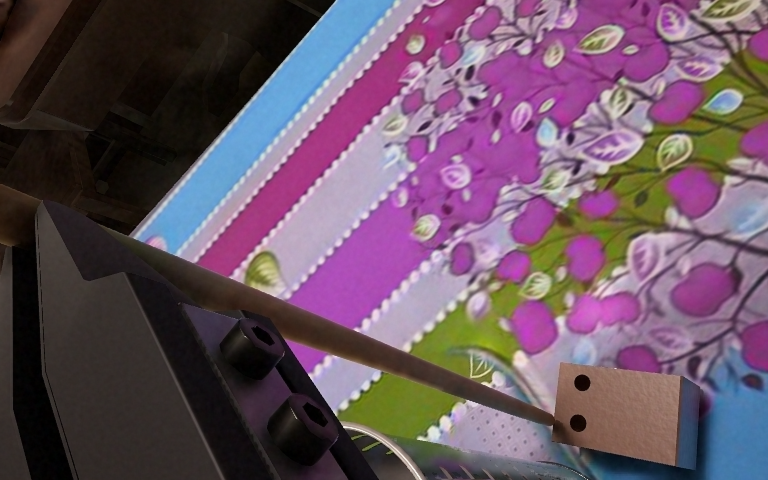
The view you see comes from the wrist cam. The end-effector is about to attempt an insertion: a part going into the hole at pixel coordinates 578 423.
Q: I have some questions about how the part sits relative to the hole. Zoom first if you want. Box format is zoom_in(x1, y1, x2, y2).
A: zoom_in(500, 370, 610, 480)
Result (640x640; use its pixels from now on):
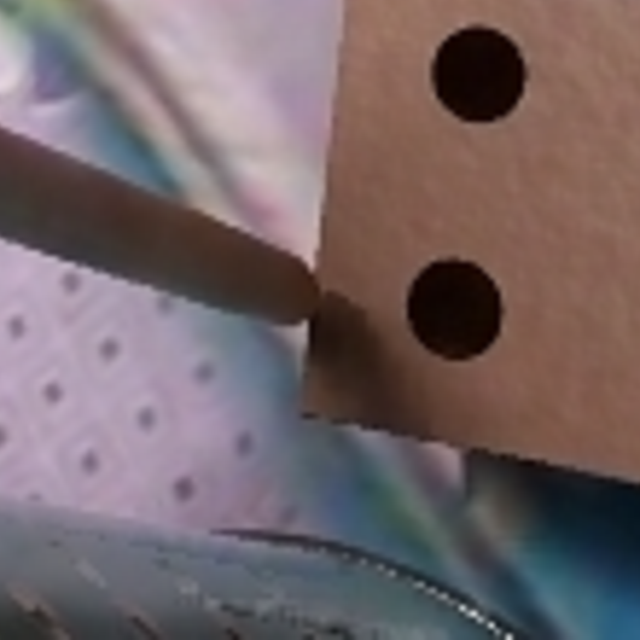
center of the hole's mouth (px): (454, 309)
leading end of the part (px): (296, 295)
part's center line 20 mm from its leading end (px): (196, 257)
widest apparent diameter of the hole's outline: 104 px
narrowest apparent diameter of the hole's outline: 95 px
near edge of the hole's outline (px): (502, 321)
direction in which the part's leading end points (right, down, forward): [0.54, 0.35, 0.77]
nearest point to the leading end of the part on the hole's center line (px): (435, 304)
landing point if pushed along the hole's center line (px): (317, 300)
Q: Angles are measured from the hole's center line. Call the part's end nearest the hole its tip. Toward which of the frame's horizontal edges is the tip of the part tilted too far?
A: Toward the bottom edge
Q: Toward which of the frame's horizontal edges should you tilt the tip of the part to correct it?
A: Toward the top edge
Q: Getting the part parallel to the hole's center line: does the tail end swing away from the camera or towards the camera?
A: away
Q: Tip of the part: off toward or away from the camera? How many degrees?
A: Away, 4°
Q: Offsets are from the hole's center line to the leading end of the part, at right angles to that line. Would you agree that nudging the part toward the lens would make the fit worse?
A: No
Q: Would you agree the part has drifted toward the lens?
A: No
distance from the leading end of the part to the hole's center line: 9.9 mm
